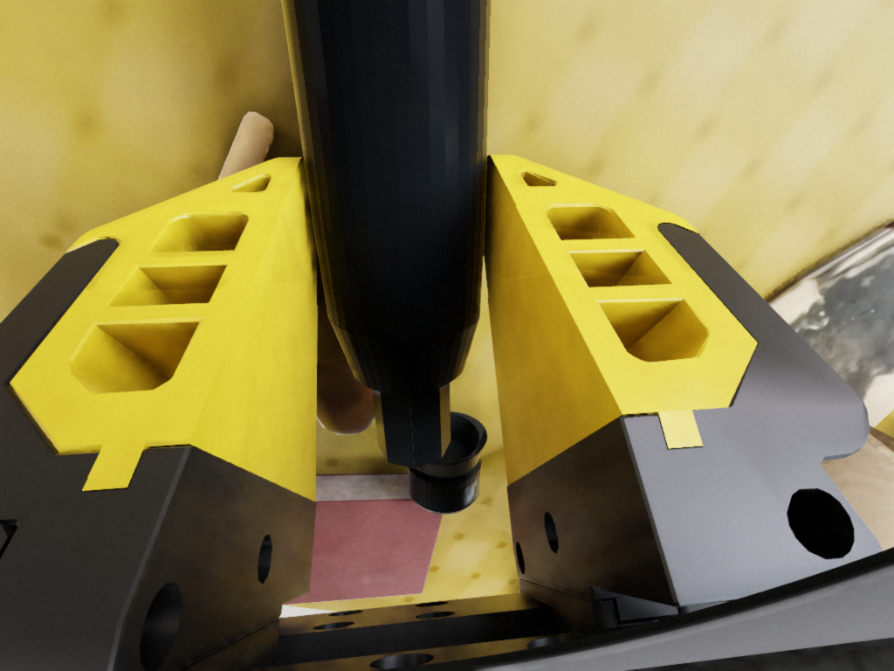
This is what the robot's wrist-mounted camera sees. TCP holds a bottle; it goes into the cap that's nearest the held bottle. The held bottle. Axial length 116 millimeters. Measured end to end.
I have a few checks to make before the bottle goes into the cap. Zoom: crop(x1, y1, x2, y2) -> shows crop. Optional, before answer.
crop(130, 171, 630, 671)
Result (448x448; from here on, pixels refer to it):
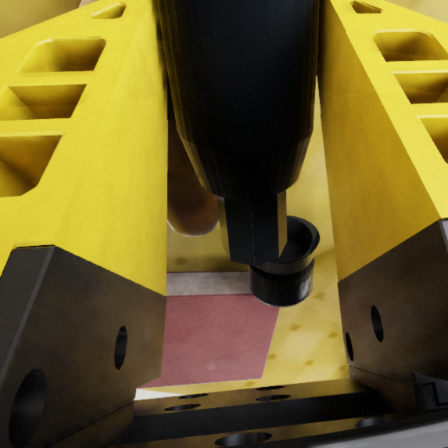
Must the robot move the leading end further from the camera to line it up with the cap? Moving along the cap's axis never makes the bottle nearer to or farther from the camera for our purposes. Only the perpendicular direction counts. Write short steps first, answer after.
Leading end at (254, 243), cap at (282, 238)
Gap along the axis ≈ 14.9 mm
Pushed straight in, it lands at (255, 278)
Its miss has a component of 40.2 px nearer to the camera
Scale that way ≈ 2.27 px/mm
Offset = 40.2 / 2.27 = 17.7 mm
Answer: Yes
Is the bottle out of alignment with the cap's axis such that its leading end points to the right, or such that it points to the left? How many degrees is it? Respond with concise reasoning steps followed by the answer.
Leading end at (254, 243)
50 mm back along its center line: (246, 78)
If it were straight, that would be at (250, 83)
The difference has a component of 4.8 px to the left
At about 4.3 px/mm, that's 4.8 / 4.3 = 1.1 mm
Its back end leans asin(1.1 / 50) = 1° that way, so its leading end points to the right
Answer: 1° right
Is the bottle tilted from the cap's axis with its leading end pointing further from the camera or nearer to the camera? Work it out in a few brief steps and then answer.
If it were straight, the bottle would be seen about 46° from end-on
It's seen about 50° from end-on
Its back end leans 50 - 46 = 4° further from the camera, so its leading end points nearer to the camera
Answer: Nearer
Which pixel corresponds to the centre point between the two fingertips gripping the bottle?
(239, 6)
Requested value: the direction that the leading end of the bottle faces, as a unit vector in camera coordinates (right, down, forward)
[0.01, 0.89, 0.45]
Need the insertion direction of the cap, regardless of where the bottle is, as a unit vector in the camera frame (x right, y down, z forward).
[-0.02, 0.85, 0.52]
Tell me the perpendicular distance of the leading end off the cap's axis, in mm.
19.7
